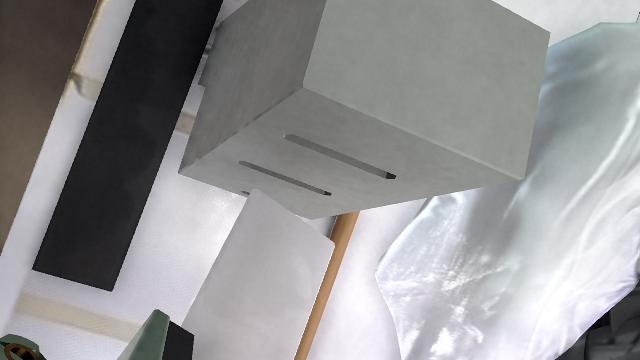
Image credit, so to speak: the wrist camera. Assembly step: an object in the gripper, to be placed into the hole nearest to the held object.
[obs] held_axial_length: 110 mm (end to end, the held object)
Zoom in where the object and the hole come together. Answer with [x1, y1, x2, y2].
[90, 10, 440, 360]
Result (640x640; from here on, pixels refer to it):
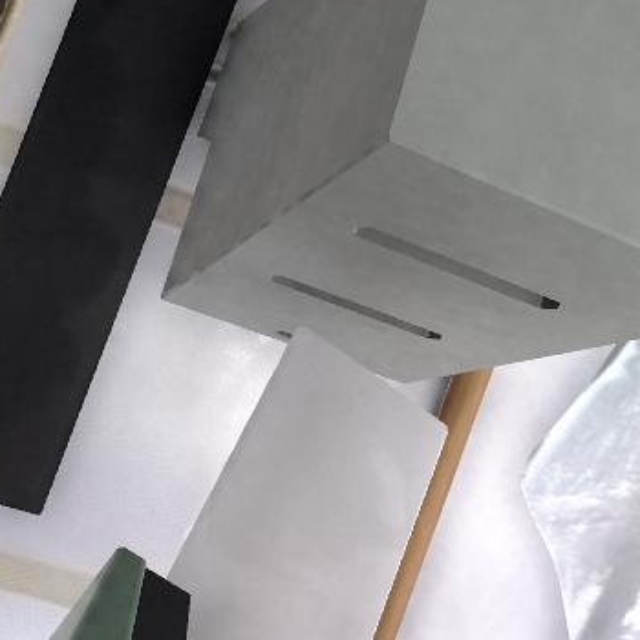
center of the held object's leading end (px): x=374, y=380
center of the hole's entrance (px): x=357, y=308
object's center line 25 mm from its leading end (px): x=328, y=484
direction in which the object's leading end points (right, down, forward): [0.29, -0.68, 0.67]
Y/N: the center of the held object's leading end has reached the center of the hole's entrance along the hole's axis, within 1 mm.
no
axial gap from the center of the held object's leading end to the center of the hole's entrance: 14 mm
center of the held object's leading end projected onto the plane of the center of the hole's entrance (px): x=393, y=310
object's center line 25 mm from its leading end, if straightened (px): x=338, y=509
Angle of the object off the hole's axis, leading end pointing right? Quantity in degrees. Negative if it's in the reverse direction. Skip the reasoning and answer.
7
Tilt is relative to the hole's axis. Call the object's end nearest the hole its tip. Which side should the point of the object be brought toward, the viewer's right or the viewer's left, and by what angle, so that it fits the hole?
The viewer's left, 7°
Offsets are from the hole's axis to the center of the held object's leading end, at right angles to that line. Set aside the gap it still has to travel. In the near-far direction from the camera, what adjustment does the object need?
Move it farther from the camera.
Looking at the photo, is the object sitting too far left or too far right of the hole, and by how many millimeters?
Too far right, 7 mm
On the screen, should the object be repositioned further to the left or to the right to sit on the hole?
It should be repositioned further to the left.
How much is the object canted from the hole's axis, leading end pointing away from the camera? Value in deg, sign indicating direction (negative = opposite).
27
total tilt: 28 deg
